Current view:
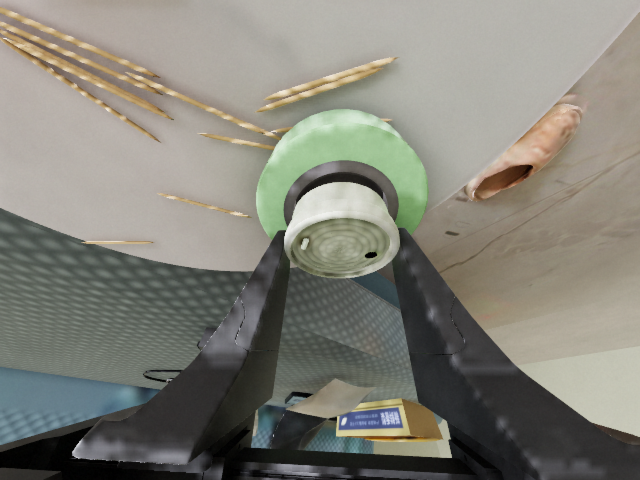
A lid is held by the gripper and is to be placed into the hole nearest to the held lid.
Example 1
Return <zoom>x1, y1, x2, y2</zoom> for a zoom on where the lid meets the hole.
<zoom>240, 100, 430, 290</zoom>
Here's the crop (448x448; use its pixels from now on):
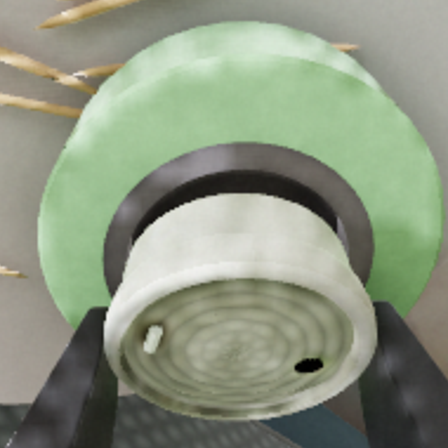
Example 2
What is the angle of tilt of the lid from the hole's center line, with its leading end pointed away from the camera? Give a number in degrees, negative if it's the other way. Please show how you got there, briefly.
If it were straight, the lid would be seen about 38° from end-on
It's seen about 47° from end-on
Its tail end leans 47 - 38 = 9° away from the camera, so its leading end points toward the camera
Answer: -9
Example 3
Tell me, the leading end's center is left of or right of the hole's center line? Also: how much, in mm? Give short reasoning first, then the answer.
Leading end at (234, 284), hole at (235, 274)
Gap along the axis ≈ 9.2 mm
Pushed straight in, it lands at (232, 259)
Its miss has a component of 2.3 px left
Scale that way ≈ 4.31 px/mm
Offset = 2.3 / 4.31 = 0.5 mm
Answer: left, 0.5 mm
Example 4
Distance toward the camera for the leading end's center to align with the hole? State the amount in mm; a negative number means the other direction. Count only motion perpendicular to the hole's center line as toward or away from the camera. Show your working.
Leading end at (234, 284), hole at (235, 274)
Gap along the axis ≈ 9.2 mm
Pushed straight in, it lands at (232, 259)
Its miss has a component of 15.7 px toward the camera
Scale that way ≈ 3.49 px/mm
Offset = 15.7 / 3.49 = 4.5 mm
Answer: -4.5
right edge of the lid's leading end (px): (346, 275)
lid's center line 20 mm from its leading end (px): (237, 361)
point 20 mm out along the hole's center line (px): (240, 333)
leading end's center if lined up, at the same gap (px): (237, 299)
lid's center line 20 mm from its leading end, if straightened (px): (239, 351)
